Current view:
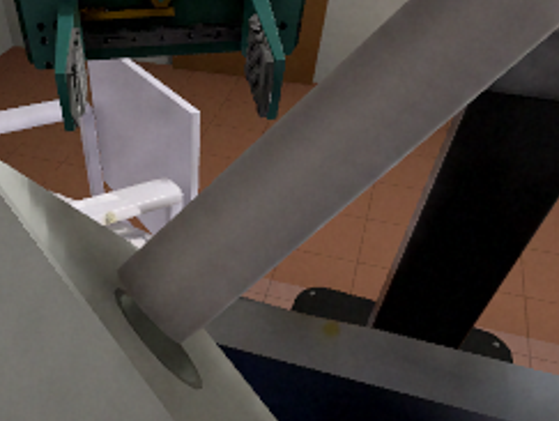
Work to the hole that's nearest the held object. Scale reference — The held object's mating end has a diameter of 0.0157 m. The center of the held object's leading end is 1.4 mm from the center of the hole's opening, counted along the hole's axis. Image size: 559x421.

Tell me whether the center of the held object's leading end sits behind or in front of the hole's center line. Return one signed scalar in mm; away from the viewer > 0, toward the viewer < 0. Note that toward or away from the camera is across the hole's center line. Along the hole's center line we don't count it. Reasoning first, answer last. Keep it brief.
Leading end at x=151, y=306, hole at x=159, y=337
Gap along the axis ≈ 1.4 mm
Pushed straight in, it lands at x=144, y=311
Its miss has a component of 5.6 px away from the viewer
Scale that way ≈ 1.32 px/mm
Offset = 5.6 / 1.32 = 4.2 mm
=> 4.2

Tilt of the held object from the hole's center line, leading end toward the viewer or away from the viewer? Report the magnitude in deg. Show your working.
If it were straight, the held object would be seen about 79° from end-on
It's seen about 80° from end-on
Its back end leans 80 - 79 = 1° away from the viewer, so its leading end points toward the viewer
=> 1 degree toward

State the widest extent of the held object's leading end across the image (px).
100

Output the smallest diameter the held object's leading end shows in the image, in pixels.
17

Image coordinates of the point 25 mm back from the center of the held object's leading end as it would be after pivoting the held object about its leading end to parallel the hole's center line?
x=275, y=196
